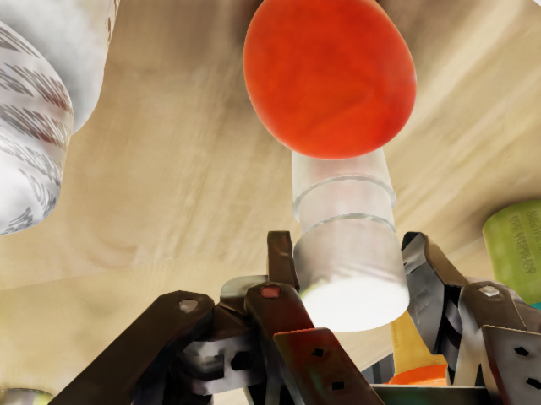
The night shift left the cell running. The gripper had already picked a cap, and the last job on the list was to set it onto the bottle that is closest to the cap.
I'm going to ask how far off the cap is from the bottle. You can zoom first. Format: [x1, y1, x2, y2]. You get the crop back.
[240, 150, 430, 340]
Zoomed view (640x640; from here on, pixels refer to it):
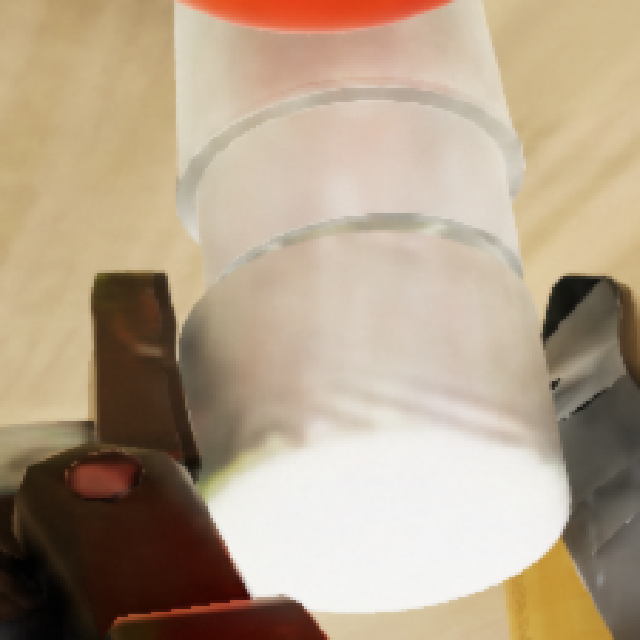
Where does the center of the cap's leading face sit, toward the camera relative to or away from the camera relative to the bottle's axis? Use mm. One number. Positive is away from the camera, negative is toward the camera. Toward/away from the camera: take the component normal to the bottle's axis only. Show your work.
Leading end at (356, 340), bottle at (363, 301)
Gap along the axis ≈ 3.7 mm
Pushed straight on, it lands at (352, 304)
Its miss has a component of 2.3 px away from the camera
Scale that way ≈ 5.29 px/mm
Offset = 2.3 / 5.29 = 0.4 mm
Final answer: 0.4
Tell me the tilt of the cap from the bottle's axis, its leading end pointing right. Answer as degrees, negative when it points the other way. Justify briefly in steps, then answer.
Leading end at (356, 340)
20 mm back along its center line: (382, 536)
If it were straight, that would be at (380, 545)
The difference has a component of 2.7 px right
At about 11.83 px/mm, that's 2.7 / 11.83 = 0.2 mm
Its rear end leans asin(0.2 / 20) = 1° that way, so its leading end points left
Final answer: -1
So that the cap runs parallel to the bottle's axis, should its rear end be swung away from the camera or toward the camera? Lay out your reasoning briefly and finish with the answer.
If it were straight, the cap would be seen about 62° from end-on
It's seen about 57° from end-on
Its rear end leans 62 - 57 = 5° toward the camera, so its leading end points away from the camera
Final answer: Away
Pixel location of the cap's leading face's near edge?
(342, 232)
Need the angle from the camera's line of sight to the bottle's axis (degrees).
61°
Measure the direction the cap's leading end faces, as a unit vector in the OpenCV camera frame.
[-0.02, -0.77, 0.63]
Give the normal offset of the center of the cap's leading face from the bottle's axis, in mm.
1.2 mm
